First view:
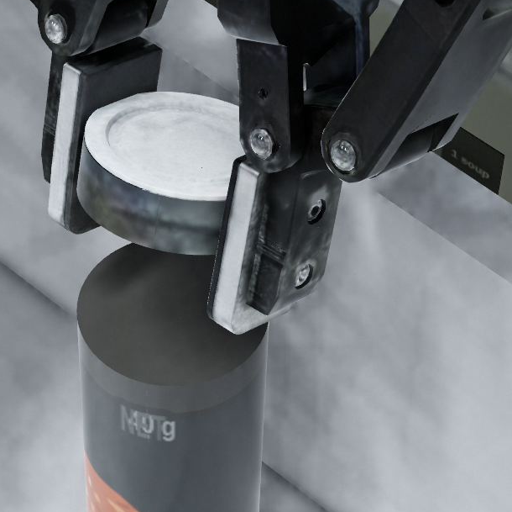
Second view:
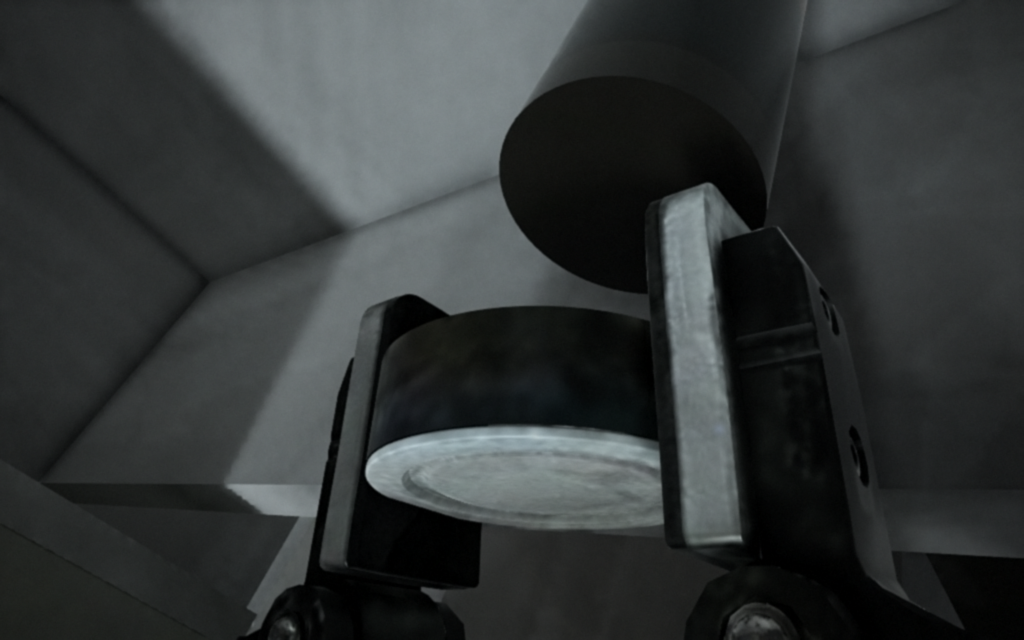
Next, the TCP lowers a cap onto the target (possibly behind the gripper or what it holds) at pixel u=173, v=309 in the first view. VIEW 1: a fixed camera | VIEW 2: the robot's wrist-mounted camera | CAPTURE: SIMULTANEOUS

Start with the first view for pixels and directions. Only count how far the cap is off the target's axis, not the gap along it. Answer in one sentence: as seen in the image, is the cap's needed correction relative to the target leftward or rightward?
Its needed correction is leftward.
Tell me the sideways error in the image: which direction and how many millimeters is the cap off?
Right, 1.0 mm
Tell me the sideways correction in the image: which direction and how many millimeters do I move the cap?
Left, 1.0 mm
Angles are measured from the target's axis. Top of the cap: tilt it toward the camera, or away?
Toward
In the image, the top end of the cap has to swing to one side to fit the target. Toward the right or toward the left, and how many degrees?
Toward the left, 8°
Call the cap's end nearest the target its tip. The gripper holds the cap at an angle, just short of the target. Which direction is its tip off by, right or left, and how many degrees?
Left, 8 degrees
